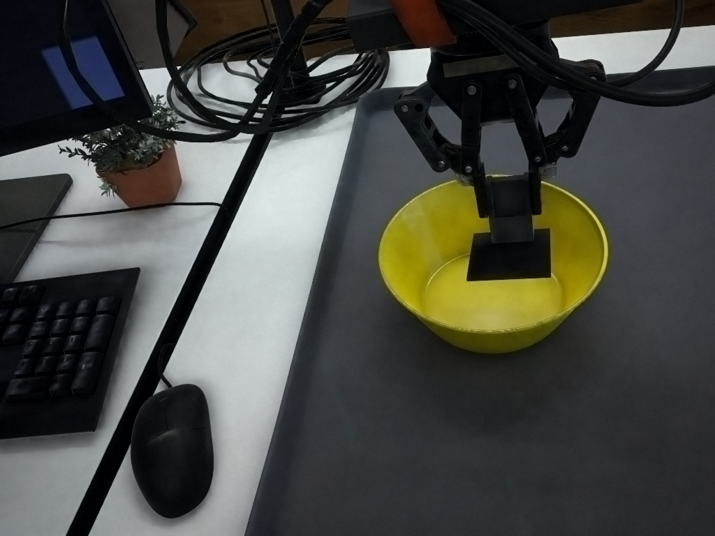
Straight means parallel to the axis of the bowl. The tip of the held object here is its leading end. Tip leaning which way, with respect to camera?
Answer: Toward the camera.
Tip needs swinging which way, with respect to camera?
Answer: Away from the camera.
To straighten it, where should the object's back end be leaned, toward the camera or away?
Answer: It should be leaned toward the camera.
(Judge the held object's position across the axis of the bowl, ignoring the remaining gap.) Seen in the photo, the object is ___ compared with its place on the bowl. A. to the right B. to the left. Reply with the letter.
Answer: A
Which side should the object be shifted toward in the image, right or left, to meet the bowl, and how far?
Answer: Left, 15.8 mm
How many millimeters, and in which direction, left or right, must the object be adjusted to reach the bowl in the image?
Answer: 15.8 mm, left
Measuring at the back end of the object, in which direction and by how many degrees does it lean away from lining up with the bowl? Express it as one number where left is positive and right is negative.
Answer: +4°
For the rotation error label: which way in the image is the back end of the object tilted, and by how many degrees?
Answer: Left, 4°
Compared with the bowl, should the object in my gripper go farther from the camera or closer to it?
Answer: It should go farther from the camera.
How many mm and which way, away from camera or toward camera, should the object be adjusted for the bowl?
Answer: 28.6 mm away from the camera.
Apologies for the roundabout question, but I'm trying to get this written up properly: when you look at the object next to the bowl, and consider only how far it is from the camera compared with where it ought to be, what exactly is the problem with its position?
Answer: It's too close to the camera
